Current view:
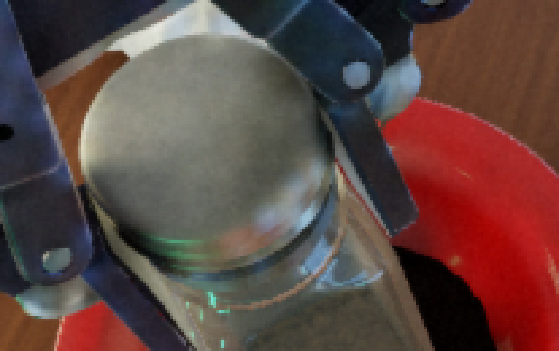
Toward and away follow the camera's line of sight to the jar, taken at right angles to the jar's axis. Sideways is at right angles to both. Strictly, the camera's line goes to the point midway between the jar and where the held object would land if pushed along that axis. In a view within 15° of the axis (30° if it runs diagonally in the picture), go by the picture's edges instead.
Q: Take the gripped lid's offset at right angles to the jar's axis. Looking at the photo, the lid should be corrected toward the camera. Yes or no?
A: Yes
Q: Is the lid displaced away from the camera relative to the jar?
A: Yes
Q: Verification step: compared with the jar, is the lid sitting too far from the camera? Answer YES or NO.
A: YES
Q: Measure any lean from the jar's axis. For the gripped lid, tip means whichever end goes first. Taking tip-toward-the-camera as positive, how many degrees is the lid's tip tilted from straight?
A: -3.8 degrees
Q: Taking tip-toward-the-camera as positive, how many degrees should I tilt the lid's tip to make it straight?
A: 3.8 degrees
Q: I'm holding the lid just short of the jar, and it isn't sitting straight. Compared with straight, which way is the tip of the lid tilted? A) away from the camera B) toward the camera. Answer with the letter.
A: A
